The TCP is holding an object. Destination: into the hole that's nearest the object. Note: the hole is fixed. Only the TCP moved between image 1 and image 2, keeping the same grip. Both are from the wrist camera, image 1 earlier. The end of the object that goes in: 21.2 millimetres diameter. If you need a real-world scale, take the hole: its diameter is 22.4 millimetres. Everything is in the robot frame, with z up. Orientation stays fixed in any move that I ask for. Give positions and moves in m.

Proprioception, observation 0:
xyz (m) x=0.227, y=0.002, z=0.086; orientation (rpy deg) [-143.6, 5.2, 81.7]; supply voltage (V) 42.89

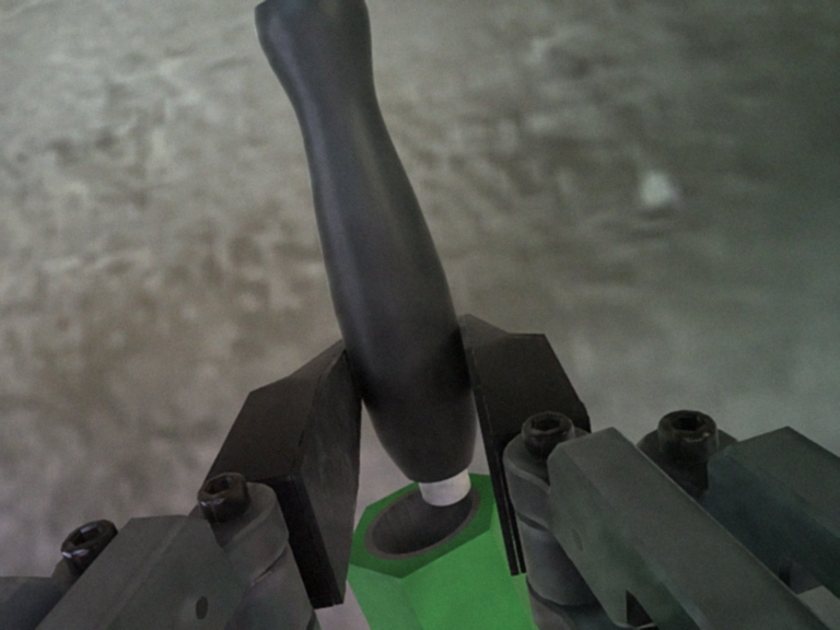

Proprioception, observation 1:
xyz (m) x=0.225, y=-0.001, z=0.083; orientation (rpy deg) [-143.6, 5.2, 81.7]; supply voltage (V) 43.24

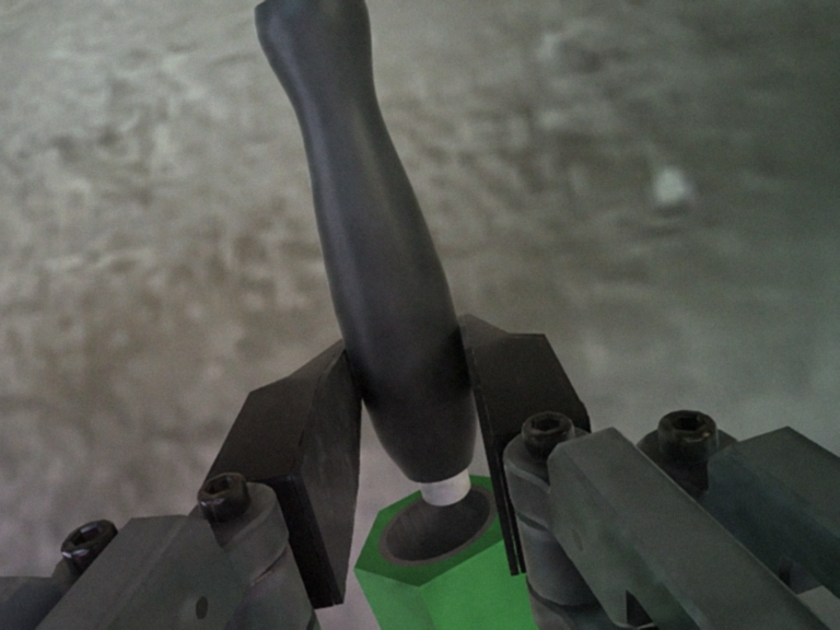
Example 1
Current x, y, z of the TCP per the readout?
x=0.225, y=-0.001, z=0.083

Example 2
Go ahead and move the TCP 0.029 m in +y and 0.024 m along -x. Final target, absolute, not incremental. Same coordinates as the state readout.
x=0.201, y=0.028, z=0.083
